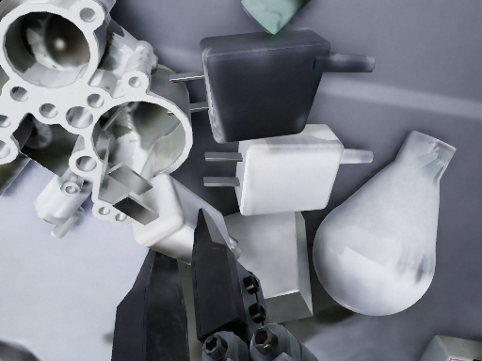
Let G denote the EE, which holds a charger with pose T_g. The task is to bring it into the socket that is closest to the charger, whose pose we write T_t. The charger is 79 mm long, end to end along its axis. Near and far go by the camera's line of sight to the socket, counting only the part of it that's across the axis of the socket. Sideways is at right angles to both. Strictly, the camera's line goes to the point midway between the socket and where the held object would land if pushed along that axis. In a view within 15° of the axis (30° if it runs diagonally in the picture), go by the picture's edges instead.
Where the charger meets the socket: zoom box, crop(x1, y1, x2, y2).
crop(170, 190, 270, 290)
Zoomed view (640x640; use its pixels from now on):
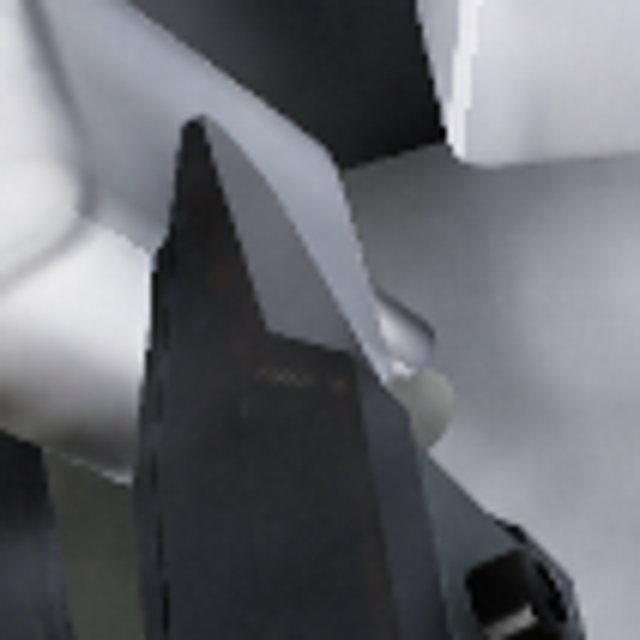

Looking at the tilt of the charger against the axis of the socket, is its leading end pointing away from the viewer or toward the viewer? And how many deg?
away, 21°

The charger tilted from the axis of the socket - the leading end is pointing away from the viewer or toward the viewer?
away

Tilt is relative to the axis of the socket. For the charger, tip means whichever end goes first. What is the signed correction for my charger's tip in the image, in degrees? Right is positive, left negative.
-13°

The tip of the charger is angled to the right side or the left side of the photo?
It is angled to the right side.

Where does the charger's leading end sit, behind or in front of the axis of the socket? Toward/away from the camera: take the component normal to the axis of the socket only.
behind

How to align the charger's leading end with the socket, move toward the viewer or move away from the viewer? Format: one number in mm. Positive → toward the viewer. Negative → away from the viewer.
2.7

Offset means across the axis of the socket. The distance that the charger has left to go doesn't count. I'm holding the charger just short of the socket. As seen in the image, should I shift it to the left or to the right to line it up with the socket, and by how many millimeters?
To the left, 4.1 mm

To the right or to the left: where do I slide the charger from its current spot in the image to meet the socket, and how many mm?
To the left, 4.1 mm

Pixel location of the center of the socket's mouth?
x=387, y=422

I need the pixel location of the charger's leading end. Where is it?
x=410, y=348

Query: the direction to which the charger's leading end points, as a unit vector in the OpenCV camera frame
[0.43, 0.42, 0.80]

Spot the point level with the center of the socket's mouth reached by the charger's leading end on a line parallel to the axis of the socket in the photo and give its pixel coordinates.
x=423, y=370
